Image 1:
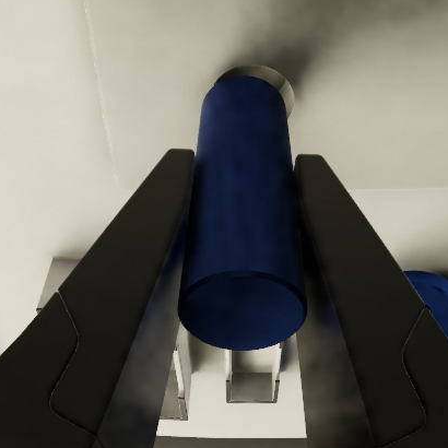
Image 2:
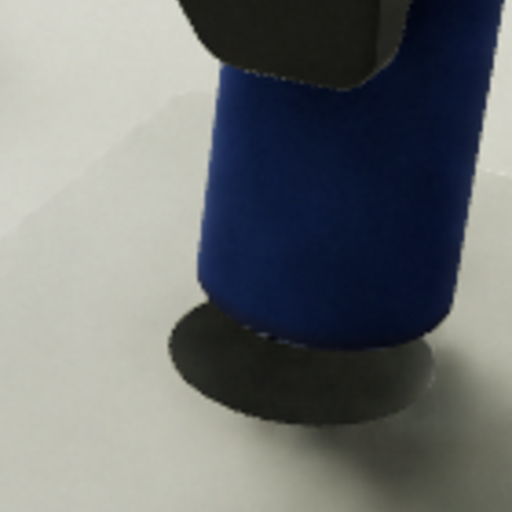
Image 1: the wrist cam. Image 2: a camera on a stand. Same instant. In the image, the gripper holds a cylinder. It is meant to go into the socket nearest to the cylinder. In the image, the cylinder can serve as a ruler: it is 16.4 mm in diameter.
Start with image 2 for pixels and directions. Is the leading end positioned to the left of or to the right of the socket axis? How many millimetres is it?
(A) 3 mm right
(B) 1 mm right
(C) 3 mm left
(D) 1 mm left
B
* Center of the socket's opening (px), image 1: (251, 102)
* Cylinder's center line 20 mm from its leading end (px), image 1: (243, 175)
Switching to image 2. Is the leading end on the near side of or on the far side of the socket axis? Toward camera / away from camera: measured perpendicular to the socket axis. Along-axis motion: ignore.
Far side
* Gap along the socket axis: 4 mm
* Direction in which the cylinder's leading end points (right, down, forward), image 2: [-0.08, 0.85, 0.51]
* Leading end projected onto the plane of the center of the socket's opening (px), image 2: (318, 343)
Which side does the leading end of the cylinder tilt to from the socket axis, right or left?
Left
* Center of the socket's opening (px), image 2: (301, 353)
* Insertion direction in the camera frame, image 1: [0.06, -0.60, 0.80]
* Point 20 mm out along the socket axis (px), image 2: (331, 71)
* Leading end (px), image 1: (243, 112)
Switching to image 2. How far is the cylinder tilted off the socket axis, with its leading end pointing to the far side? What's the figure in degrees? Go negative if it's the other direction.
0.6
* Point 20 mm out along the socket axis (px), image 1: (253, 164)
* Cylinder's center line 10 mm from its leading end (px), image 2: (344, 149)
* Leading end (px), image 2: (324, 287)
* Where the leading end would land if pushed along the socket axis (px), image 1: (243, 100)
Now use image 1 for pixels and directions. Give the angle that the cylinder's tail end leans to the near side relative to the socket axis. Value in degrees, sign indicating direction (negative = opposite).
1.9
